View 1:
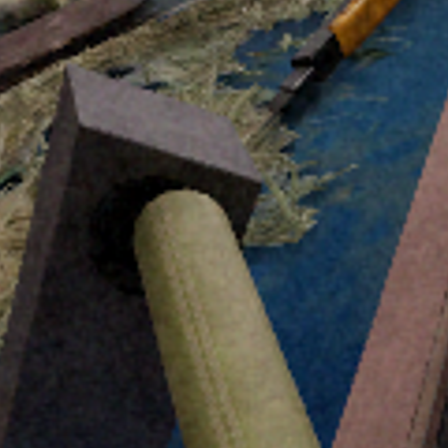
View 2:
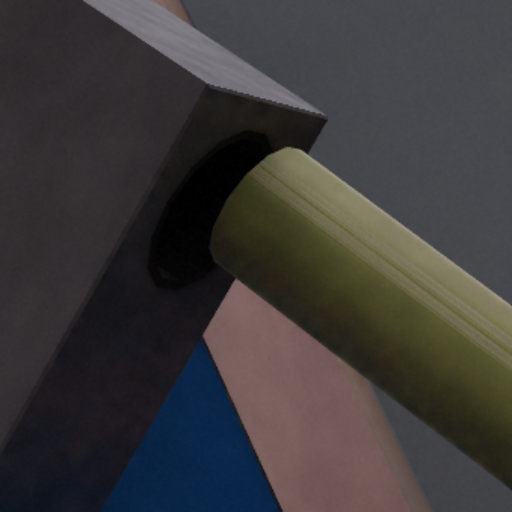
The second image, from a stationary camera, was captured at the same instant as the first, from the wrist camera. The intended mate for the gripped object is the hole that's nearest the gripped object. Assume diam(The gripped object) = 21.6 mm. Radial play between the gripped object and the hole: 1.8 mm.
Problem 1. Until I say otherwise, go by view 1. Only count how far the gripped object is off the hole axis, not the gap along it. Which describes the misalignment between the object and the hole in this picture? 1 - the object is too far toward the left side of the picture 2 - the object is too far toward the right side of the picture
2
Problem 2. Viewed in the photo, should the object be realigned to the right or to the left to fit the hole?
Left
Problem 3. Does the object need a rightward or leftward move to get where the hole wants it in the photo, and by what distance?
Leftward, 6.4 mm
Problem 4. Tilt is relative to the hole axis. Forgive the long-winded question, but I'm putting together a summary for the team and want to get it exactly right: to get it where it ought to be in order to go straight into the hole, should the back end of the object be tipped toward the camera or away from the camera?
Toward
